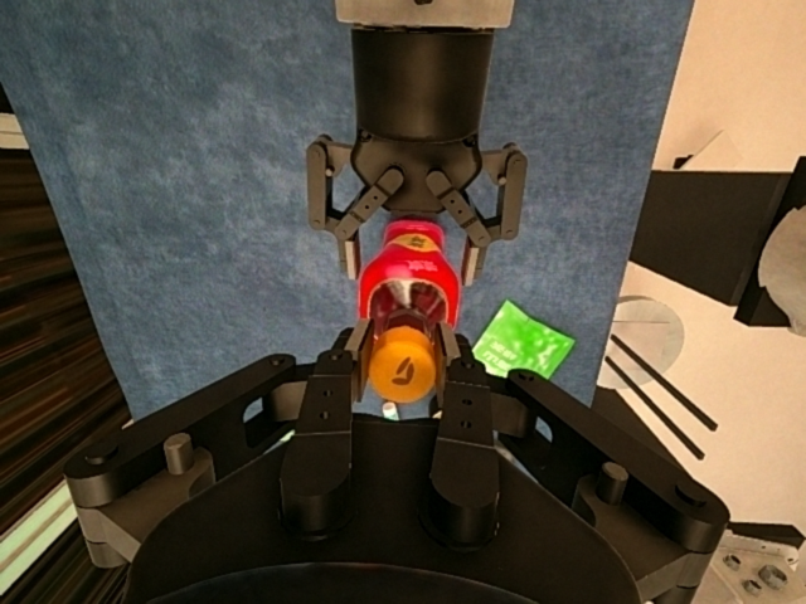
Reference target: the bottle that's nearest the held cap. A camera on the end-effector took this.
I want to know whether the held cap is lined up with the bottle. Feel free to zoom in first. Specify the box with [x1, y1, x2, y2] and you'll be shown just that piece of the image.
[340, 270, 470, 400]
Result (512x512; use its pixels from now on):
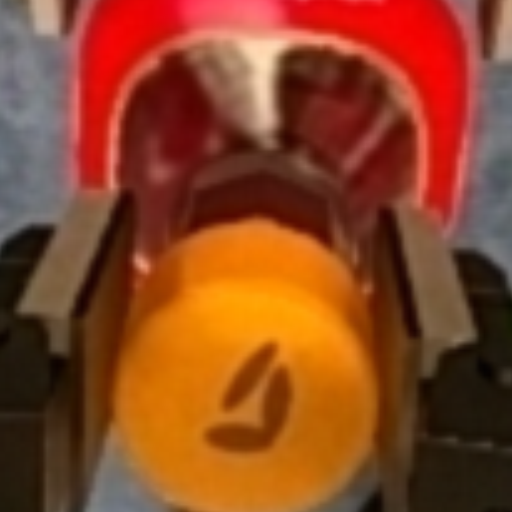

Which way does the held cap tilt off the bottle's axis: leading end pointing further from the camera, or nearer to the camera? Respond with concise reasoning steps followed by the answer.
Leading end at [249, 338]
10 mm back along its center line: [247, 375]
If it were straight, that would be at [245, 383]
The difference has a component of 8.1 px nearer to the camera
At about 7.39 px/mm, that's 8.1 / 7.39 = 1.1 mm
Its rear end leans asin(1.1 / 10) = 6° that way, so its leading end points further from the camera
Answer: Further

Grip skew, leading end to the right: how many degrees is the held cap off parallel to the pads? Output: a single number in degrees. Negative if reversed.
-1
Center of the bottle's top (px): [254, 306]
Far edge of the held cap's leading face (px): [239, 448]
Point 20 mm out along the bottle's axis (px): [246, 397]
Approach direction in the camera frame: [0.05, -0.38, 0.93]
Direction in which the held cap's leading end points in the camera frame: [0.02, -0.27, 0.96]
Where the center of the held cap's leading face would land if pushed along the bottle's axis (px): [250, 320]
